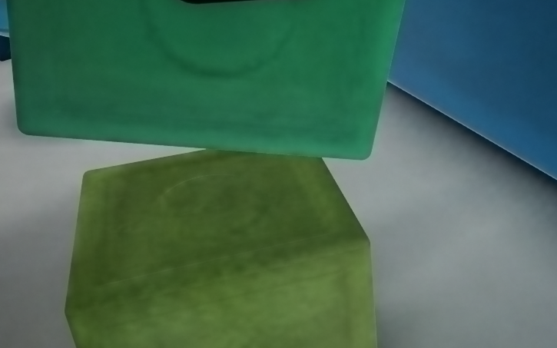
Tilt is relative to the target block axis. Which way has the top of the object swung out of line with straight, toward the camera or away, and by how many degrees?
Toward the camera, 7.7°
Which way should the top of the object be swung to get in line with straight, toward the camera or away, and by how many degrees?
Away from the camera, 7.7°
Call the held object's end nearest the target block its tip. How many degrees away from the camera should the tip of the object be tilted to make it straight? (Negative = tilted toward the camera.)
-7.7°
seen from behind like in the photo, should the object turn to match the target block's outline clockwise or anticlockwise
anticlockwise
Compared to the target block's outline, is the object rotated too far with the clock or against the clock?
with
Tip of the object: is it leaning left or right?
Left.
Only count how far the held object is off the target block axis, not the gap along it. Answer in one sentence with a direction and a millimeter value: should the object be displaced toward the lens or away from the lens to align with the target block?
It should be displaced 2.0 mm away from the lens.
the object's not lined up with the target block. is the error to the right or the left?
to the right
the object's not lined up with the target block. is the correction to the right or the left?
to the left
